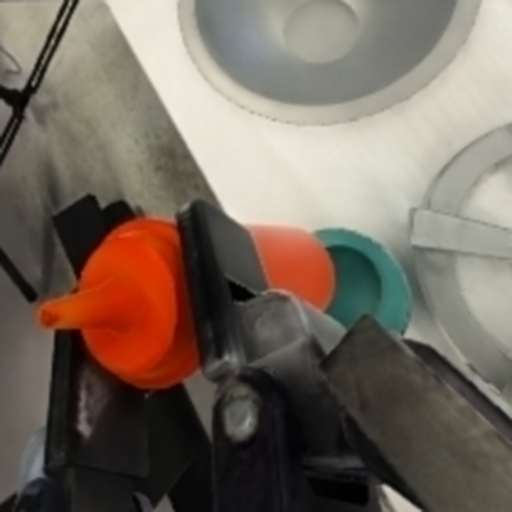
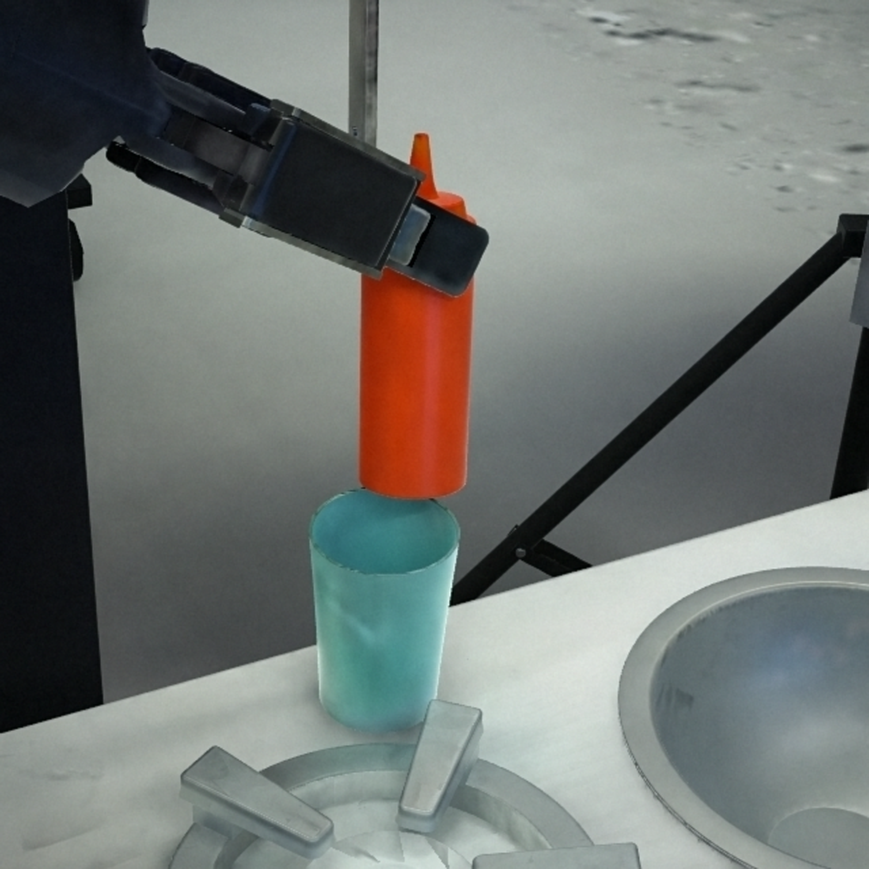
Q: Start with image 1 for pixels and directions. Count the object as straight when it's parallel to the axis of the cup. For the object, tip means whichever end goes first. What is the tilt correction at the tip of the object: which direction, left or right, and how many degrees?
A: Left, 15.4°
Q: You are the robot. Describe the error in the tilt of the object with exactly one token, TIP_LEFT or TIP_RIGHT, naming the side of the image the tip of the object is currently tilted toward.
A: TIP_RIGHT
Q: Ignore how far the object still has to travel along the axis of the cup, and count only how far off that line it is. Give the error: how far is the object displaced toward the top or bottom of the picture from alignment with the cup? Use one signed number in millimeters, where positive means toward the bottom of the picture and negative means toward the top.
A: -7.5 mm
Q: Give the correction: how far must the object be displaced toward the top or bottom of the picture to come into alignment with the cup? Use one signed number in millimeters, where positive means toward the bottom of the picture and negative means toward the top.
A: +7.5 mm
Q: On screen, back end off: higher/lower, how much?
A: Lower, 1.6°
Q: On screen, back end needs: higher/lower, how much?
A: Higher, 1.6°
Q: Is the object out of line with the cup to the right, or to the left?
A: left
